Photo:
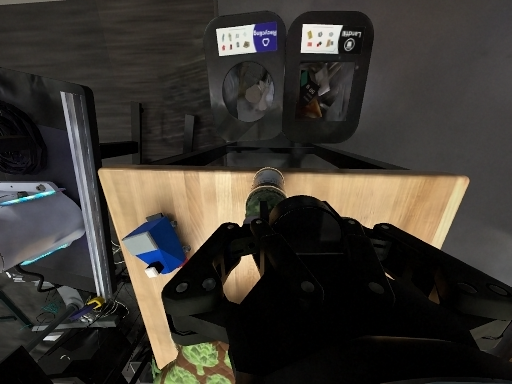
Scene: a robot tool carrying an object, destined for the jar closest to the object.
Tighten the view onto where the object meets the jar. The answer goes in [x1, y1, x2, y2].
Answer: [230, 110, 400, 280]
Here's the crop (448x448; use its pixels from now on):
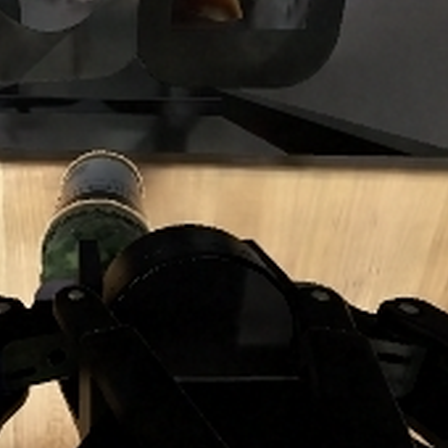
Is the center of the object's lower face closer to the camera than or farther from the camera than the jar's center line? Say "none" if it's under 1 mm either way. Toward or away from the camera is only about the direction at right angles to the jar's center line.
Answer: closer
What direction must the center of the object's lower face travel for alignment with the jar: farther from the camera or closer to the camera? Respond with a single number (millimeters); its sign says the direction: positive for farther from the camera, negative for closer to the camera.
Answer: 6.0
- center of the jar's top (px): (96, 283)
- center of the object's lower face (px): (182, 303)
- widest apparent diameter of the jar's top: 114 px
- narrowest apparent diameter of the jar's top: 100 px
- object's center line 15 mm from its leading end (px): (194, 332)
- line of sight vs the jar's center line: 28 degrees
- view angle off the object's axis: 32 degrees
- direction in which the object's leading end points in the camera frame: [0.03, -0.33, 0.94]
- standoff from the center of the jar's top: 29.1 mm
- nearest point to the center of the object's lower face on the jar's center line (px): (94, 328)
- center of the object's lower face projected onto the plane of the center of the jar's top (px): (170, 260)
